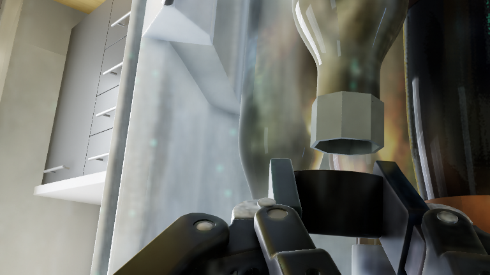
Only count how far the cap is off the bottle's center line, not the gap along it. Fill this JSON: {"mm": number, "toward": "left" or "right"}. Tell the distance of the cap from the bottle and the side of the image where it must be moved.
{"mm": 3, "toward": "right"}
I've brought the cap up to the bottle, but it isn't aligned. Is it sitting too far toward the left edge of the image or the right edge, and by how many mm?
The left edge, 3 mm
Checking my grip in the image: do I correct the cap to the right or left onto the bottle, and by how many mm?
Right, 3 mm
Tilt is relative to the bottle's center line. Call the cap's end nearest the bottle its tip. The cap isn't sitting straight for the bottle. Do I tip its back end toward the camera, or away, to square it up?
Toward
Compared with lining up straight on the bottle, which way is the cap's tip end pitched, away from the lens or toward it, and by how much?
Toward the lens, 5°
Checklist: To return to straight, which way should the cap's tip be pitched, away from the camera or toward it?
The tip should be pitched 5° away from the camera.
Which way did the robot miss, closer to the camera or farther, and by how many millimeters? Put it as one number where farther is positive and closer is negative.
-8 mm
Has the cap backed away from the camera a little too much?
No
